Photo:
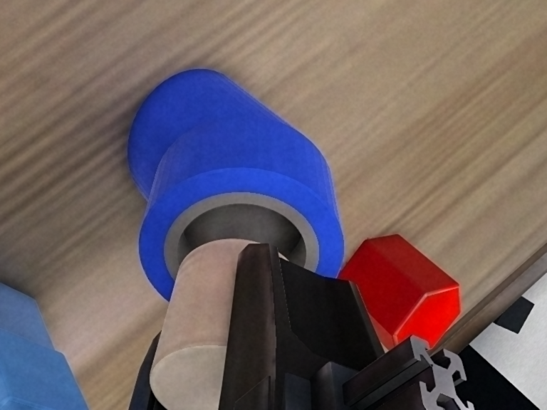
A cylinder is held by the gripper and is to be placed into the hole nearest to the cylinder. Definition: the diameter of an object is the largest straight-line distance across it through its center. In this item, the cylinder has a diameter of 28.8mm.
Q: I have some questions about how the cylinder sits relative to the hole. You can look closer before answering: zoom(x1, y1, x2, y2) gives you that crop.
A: zoom(150, 150, 370, 370)
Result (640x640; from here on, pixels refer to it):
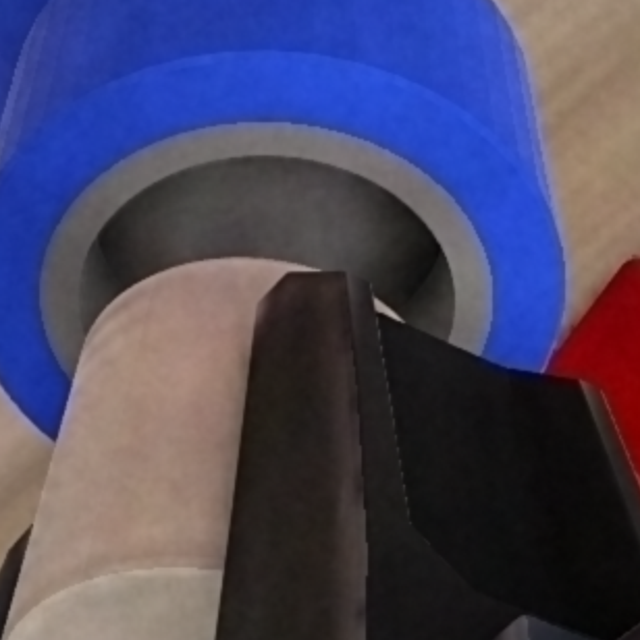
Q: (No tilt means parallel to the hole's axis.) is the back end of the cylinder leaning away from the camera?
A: yes
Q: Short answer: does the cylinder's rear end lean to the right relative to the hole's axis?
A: No
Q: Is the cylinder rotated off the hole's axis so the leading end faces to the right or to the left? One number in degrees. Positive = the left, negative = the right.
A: -5
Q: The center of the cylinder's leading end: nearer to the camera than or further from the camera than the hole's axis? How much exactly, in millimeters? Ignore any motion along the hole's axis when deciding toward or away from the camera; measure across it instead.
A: Further, 2 mm
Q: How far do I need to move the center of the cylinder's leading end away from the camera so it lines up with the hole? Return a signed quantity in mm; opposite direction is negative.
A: -2
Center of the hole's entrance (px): [267, 308]
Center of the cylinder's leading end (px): [259, 385]
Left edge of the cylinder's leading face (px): [81, 368]
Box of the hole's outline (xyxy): [78, 155, 454, 443]
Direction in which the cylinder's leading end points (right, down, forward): [0.07, -0.63, 0.78]
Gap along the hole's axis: 7 mm
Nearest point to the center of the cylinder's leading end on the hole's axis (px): [265, 368]
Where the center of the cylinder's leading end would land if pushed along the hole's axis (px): [262, 325]
